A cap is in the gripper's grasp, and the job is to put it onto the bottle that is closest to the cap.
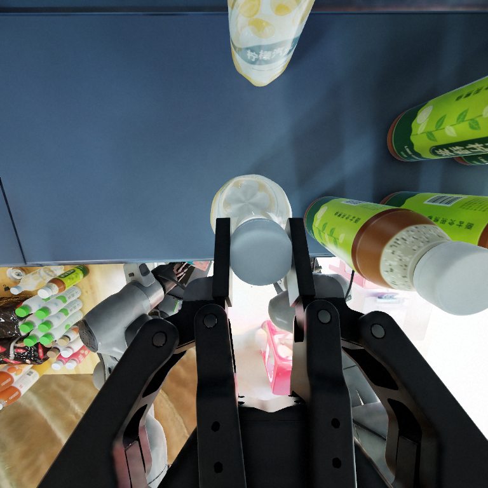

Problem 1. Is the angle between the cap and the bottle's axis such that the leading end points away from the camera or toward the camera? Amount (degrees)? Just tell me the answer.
Toward, 5°
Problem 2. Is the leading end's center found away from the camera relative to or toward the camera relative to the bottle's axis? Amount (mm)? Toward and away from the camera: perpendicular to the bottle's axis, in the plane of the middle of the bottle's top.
Away, 2.9 mm
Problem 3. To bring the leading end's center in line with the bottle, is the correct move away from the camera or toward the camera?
Toward
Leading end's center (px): (258, 246)
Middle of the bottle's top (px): (256, 238)
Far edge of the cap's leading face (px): (265, 271)
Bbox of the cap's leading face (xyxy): [229, 217, 288, 272]
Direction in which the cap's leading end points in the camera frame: [-0.02, -0.38, 0.93]
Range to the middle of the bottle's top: 11.5 cm
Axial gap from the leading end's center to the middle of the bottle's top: 4.6 mm
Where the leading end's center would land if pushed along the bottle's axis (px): (258, 243)
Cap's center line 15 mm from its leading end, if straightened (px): (261, 256)
